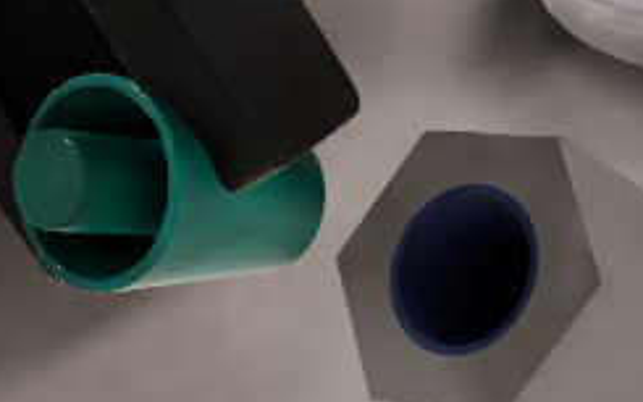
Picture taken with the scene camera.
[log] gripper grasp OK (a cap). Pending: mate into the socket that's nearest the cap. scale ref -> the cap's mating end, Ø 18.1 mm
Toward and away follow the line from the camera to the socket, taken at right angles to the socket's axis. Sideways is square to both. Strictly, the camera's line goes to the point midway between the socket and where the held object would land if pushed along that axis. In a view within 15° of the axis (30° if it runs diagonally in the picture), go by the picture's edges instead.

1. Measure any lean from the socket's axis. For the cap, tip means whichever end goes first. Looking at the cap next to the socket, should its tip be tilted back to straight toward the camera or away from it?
Its tip should be tilted back toward the camera.

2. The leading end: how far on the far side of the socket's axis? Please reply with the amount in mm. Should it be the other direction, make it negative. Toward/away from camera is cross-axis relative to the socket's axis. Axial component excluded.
1.6

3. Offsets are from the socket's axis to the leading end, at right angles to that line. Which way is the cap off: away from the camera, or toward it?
away

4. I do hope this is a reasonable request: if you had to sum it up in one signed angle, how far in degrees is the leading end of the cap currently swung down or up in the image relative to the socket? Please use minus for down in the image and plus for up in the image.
+12°

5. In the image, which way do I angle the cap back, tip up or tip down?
Tip down
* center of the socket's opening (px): (462, 269)
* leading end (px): (266, 196)
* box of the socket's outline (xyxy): [397, 193, 529, 346]
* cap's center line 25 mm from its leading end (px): (74, 181)
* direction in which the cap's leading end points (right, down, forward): [0.42, -0.05, 0.90]
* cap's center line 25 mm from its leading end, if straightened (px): (72, 113)
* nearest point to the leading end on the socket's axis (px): (281, 190)
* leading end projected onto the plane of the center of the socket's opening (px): (448, 273)
